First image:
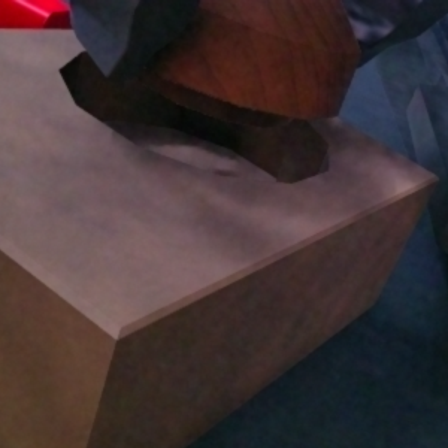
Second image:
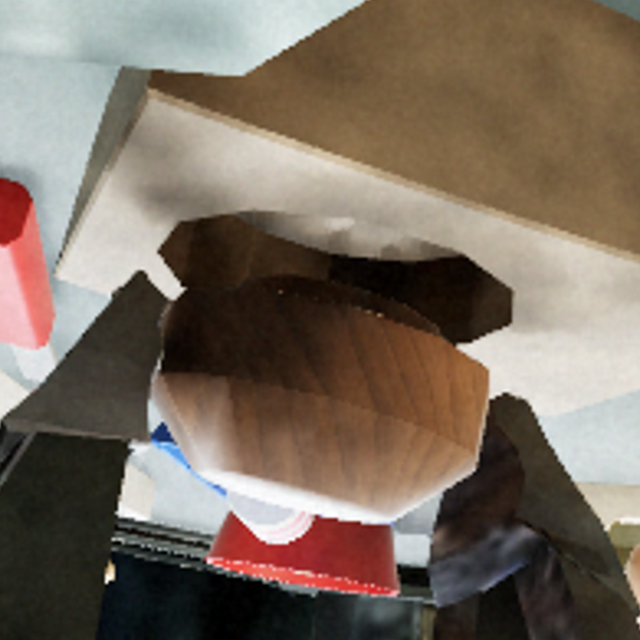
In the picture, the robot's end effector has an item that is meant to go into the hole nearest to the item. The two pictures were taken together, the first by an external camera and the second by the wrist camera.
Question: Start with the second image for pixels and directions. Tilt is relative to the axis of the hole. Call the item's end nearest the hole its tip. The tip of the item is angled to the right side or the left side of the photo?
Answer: It is angled to the right side.
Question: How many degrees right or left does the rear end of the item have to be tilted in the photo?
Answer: 4° right.
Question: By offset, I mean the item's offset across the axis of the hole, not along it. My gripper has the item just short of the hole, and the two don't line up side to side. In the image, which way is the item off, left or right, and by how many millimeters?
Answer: Right, 1 mm
